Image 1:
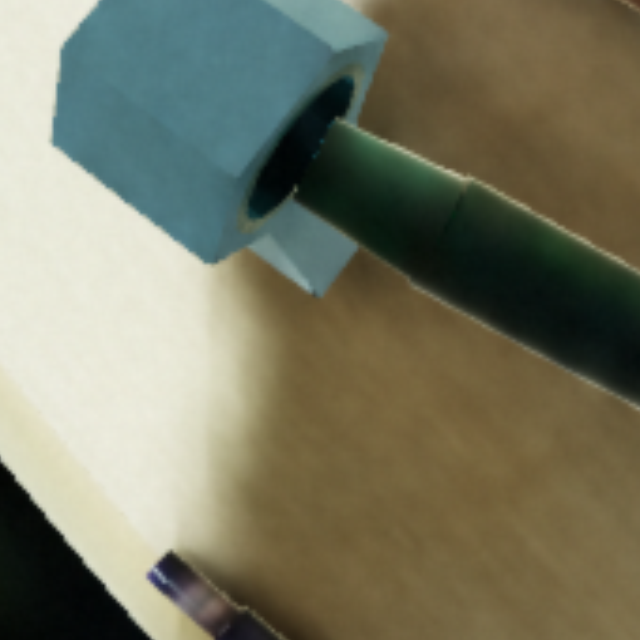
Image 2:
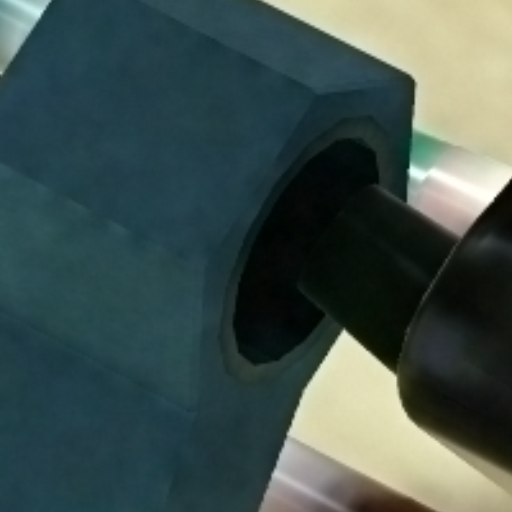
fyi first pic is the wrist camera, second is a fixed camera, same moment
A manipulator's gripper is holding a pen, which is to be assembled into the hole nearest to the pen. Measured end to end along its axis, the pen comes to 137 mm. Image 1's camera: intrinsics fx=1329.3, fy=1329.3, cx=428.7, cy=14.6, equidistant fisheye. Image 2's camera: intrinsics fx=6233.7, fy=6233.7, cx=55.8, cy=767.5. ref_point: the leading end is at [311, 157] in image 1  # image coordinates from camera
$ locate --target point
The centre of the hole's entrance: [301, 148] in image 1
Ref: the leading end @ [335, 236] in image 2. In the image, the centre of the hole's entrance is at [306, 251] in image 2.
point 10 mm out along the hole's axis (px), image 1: [385, 208]
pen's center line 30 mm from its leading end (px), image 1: [584, 311]
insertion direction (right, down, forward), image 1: [-0.81, -0.54, 0.21]
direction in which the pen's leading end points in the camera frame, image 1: [-0.87, -0.50, -0.02]
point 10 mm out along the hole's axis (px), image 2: [425, 313]
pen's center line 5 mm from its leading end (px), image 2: [392, 278]
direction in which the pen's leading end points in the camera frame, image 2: [-0.77, -0.60, 0.22]
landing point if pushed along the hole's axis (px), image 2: [314, 225]
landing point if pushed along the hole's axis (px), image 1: [296, 146]
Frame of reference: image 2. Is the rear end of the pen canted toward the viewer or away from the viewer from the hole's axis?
away
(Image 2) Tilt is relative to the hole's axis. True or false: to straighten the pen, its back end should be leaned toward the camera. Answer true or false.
true
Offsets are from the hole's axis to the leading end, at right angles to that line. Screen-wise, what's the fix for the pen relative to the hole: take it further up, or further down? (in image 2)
Take it further down on the screen.
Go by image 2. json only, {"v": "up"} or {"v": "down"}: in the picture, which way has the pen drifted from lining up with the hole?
{"v": "up"}
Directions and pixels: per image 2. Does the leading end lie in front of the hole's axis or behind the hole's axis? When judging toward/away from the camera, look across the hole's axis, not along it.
in front
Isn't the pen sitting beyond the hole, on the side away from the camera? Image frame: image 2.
No
